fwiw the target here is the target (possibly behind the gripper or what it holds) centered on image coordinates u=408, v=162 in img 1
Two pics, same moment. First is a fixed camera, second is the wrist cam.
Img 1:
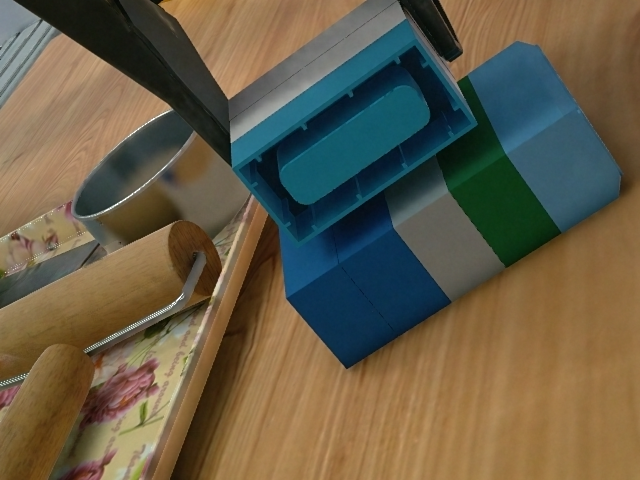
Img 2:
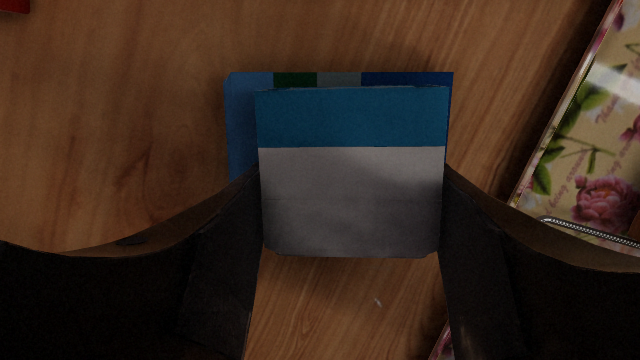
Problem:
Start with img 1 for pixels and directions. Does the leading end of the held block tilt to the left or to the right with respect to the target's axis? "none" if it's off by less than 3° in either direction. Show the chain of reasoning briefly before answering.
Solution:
Leading end at (374, 149)
30 mm back along its center line: (318, 75)
If it were straight, that would be at (318, 75)
The difference has a component of 0.1 px to the left
At about 3.35 px/mm, that's 0.1 / 3.35 = 0.0 mm
Its tail end leans asin(0.0 / 30) = 0° that way
Final answer: none

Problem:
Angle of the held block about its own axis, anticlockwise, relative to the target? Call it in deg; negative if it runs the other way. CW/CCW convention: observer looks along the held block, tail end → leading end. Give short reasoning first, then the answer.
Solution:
Across its leading end, its midline runs from (291, 207) to (460, 89)
Matched to the target, that would run from (291, 206) to (461, 90)
So it's rolled about 1° anticlockwise
Final answer: +1

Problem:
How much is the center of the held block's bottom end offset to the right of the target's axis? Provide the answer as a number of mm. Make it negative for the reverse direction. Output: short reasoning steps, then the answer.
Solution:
Leading end at (374, 149), target at (408, 162)
Gap along the axis ≈ 8.4 mm
Pushed straight on, it lands at (389, 168)
Its miss has a component of 18.5 px to the left
Scale that way ≈ 3.24 px/mm
Offset = 18.5 / 3.24 = 5.7 mm
Final answer: -5.7

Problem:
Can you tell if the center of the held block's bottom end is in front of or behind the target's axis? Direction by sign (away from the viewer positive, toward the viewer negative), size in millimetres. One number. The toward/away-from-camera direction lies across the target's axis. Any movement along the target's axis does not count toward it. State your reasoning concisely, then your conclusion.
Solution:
Leading end at (374, 149), target at (408, 162)
Gap along the axis ≈ 8.4 mm
Pushed straight on, it lands at (389, 168)
Its miss has a component of 5.8 px away from the viewer
Scale that way ≈ 1.32 px/mm
Offset = 5.8 / 1.32 = 4.4 mm
Final answer: +4.4

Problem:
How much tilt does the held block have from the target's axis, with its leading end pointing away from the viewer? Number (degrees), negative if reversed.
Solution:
-1
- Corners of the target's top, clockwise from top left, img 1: (275, 203), (520, 36), (569, 112), (284, 299)
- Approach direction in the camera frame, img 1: [0.58, 0.70, 0.42]
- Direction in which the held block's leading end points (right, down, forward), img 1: [0.58, 0.71, 0.40]
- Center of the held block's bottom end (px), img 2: (350, 157)
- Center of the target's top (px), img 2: (336, 145)
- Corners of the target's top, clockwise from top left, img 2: (226, 71), (454, 70), (441, 216), (235, 210)
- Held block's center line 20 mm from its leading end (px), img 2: (349, 168)
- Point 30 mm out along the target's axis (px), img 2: (332, 159)
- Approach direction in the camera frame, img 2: [0.09, -0.25, 0.96]
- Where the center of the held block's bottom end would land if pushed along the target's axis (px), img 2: (350, 153)
